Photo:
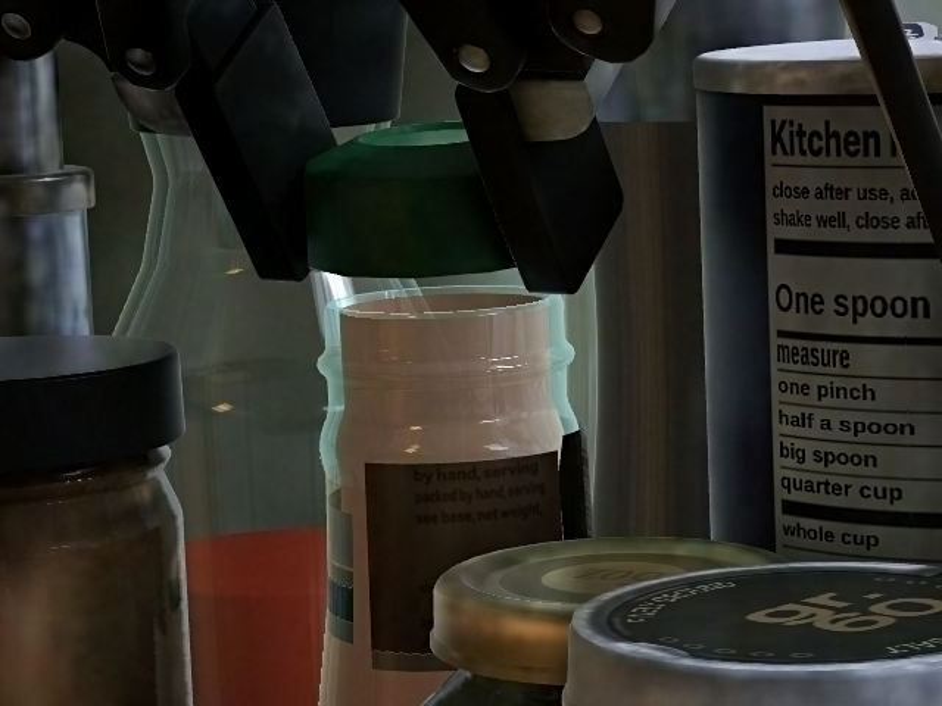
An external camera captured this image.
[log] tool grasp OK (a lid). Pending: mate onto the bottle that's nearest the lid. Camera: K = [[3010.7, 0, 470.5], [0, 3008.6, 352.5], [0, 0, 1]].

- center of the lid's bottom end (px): [446, 251]
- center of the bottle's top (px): [443, 298]
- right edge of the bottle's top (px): [563, 293]
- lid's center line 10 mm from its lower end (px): [441, 184]
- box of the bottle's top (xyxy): [324, 284, 563, 314]
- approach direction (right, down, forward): [0.04, 0.99, 0.13]
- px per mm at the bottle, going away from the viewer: 0.8
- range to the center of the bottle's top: 43.9 cm
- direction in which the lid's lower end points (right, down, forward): [0.08, 0.98, 0.21]
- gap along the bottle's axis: 6.7 mm
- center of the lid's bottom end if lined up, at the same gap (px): [441, 253]
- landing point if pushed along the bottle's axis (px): [448, 297]

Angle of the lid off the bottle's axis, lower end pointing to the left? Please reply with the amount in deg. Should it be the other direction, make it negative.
-2.0

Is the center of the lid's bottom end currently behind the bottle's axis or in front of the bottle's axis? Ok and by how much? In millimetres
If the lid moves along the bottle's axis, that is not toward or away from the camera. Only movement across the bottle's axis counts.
1.8 mm behind

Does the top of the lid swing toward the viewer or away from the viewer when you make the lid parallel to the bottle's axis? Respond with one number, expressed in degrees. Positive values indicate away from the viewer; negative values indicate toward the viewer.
4.2

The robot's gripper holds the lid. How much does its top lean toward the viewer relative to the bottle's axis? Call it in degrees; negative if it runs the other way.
4.2
